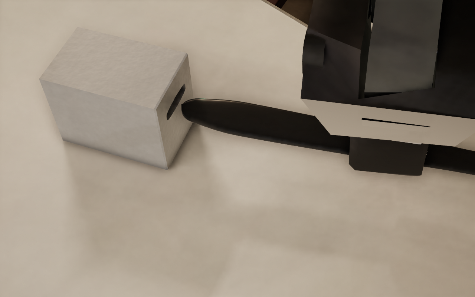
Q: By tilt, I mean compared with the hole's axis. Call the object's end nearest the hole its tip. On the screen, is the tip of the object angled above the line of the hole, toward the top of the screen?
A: No
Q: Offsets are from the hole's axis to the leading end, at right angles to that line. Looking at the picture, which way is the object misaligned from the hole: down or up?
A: Down
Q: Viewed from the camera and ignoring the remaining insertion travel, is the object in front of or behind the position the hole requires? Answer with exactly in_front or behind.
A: behind
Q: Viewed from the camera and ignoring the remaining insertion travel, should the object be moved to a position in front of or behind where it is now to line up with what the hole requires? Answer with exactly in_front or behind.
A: in_front
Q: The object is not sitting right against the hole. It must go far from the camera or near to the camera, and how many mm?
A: Near to the camera, by 1 mm.
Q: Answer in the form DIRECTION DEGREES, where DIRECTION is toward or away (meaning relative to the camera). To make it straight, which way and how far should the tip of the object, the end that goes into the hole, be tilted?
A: away 4
